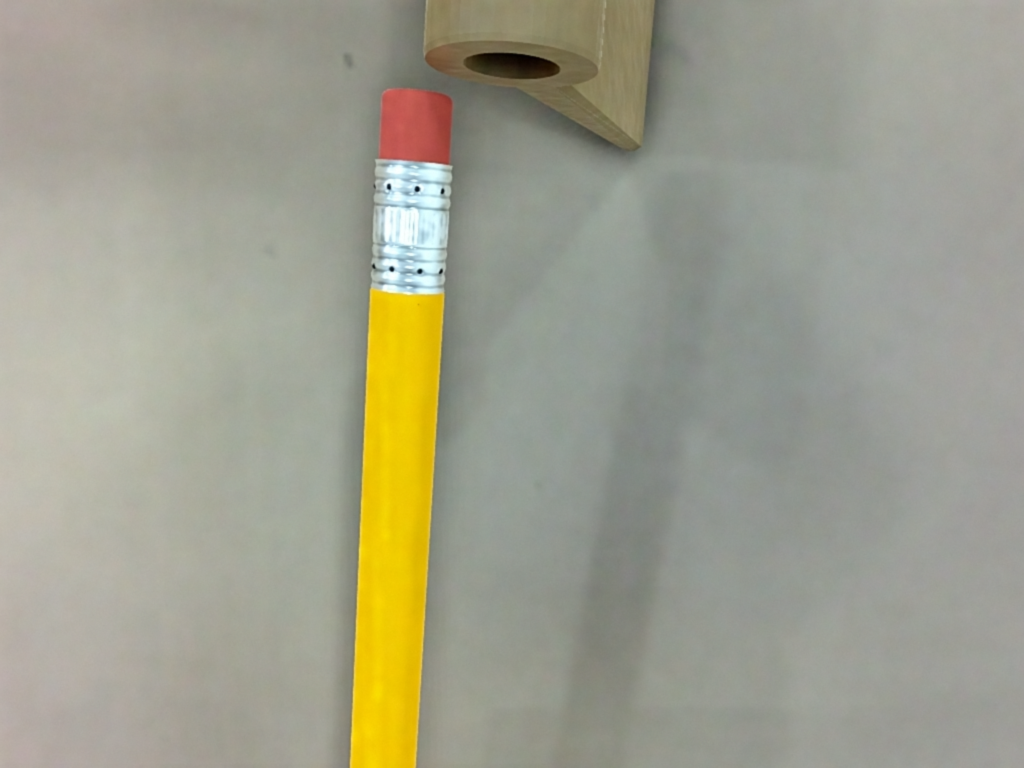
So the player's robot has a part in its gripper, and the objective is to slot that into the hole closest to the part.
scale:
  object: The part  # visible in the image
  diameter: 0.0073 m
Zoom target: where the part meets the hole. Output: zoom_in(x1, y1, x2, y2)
zoom_in(200, 0, 670, 470)
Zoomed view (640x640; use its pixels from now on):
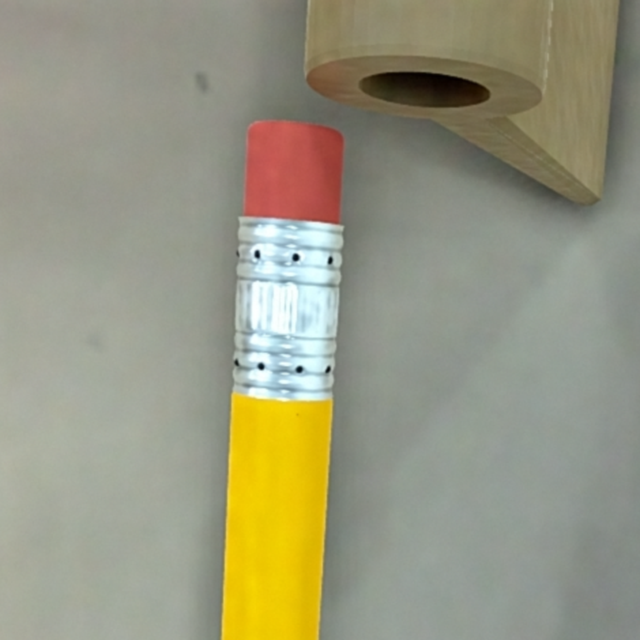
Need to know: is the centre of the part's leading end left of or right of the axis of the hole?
left
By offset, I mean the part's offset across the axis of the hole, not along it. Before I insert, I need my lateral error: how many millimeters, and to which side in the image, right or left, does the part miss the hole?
8.4 mm, left
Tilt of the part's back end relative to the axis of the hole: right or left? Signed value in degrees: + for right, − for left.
0
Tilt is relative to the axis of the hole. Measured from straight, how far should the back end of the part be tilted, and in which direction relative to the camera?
5°, toward the camera
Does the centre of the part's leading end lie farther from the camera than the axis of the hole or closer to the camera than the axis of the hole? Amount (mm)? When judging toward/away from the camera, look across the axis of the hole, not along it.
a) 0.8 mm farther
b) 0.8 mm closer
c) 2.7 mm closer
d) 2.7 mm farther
d
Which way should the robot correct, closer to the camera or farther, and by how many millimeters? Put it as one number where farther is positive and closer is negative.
-2.7 mm
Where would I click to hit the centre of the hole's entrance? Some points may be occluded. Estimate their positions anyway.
(424, 90)
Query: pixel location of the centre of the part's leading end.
(296, 126)
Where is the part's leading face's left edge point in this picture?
(247, 122)
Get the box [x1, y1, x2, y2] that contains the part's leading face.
[247, 118, 344, 134]
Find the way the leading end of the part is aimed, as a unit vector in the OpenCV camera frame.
[0.08, -0.97, -0.21]
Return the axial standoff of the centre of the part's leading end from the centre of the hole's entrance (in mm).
2.5 mm
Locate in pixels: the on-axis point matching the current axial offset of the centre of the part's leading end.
(421, 129)
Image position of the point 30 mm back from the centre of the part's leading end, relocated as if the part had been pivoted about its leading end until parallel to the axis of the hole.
(273, 557)
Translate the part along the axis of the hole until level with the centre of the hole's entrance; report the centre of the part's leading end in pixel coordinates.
(298, 89)
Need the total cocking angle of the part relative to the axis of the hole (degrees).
5 deg
